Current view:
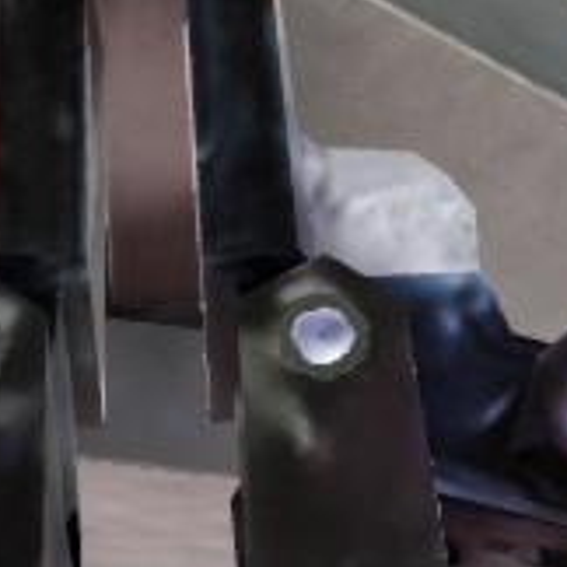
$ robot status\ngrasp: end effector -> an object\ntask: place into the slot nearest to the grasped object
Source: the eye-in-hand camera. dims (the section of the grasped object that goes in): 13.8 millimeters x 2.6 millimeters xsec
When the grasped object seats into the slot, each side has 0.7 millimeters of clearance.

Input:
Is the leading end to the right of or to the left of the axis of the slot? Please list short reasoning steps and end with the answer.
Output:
Leading end at [168, 295], slot at [152, 308]
Gap along the axis ≈ 3.7 mm
Pushed straight in, it lands at [168, 309]
Its miss has a component of 15.4 px to the right
Scale that way ≈ 8.06 px/mm
Offset = 15.4 / 8.06 = 1.9 mm
=> right
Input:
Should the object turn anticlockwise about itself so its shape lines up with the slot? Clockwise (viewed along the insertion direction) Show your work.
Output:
Across its leading end, its midline runs from [116, 300] to [220, 291]
Matched to the slot, that would run from [117, 290] to [220, 301]
So it's rolled about 12° anticlockwise
=> no
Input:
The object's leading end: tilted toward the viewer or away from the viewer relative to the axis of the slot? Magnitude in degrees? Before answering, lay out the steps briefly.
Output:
If it were straight, the object would be seen about 25° from end-on
It's seen about 19° from end-on
Its rear end leans 25 - 19 = 6° toward the viewer, so its leading end points away from the viewer
=> 6° away
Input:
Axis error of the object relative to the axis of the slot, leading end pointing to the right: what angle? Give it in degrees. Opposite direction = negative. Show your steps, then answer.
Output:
Leading end at [168, 295]
50 mm back along its center line: [151, 133]
If it were straight, that would be at [180, 81]
The difference has a component of 26.3 px to the left
At about 9.9 px/mm, that's 26.3 / 9.9 = 2.7 mm
Its rear end leans asin(2.7 / 50) = 3° that way, so its leading end points to the right
=> 3
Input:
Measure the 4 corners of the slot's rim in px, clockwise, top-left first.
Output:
[94, 286], [215, 301], [211, 331], [89, 315]
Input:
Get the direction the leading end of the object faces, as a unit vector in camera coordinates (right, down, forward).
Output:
[0.01, 0.51, 0.86]
